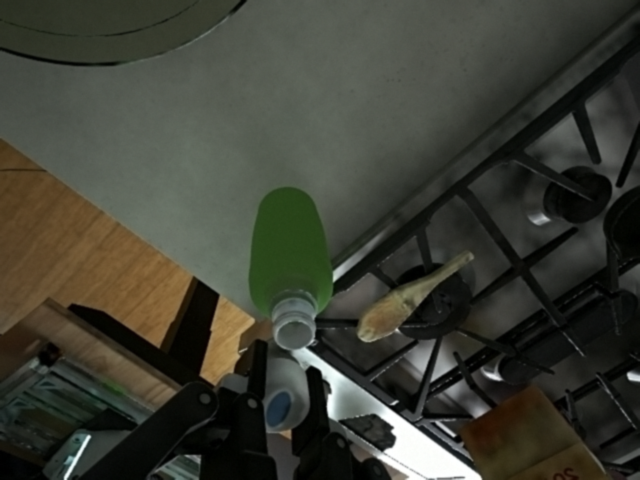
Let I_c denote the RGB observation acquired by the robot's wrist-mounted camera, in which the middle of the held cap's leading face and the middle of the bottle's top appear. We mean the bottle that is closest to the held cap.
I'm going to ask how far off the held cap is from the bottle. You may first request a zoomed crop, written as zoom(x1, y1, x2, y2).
zoom(190, 290, 370, 470)
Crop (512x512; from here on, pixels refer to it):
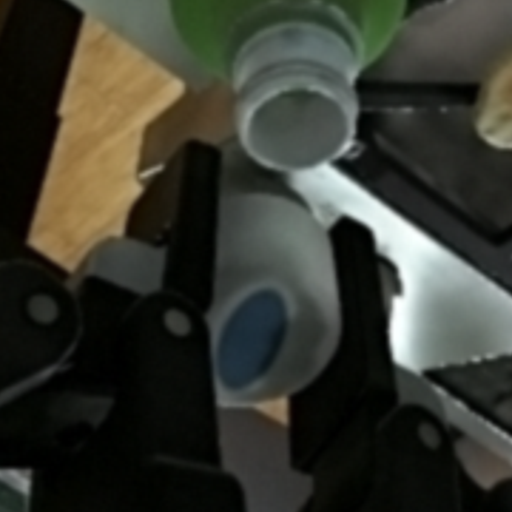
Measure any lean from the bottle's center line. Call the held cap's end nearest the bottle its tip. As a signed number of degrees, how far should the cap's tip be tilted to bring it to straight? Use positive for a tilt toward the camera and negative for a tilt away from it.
+8.0°
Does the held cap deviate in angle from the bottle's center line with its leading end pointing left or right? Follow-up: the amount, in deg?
2.5 degrees left
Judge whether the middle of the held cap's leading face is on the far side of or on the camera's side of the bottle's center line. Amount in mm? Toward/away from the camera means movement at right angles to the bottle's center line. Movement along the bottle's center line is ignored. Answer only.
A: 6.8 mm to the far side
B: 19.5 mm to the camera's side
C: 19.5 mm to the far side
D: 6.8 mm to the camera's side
D
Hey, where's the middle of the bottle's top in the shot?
(297, 129)
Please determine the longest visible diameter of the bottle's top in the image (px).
118
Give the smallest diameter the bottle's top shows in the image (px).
90
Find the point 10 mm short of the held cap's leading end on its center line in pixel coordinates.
(249, 307)
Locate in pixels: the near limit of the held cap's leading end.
(245, 193)
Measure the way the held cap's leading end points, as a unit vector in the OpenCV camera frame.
[-0.15, -0.32, 0.94]
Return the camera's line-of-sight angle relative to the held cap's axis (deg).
41.5
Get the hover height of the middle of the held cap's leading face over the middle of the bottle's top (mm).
40.8
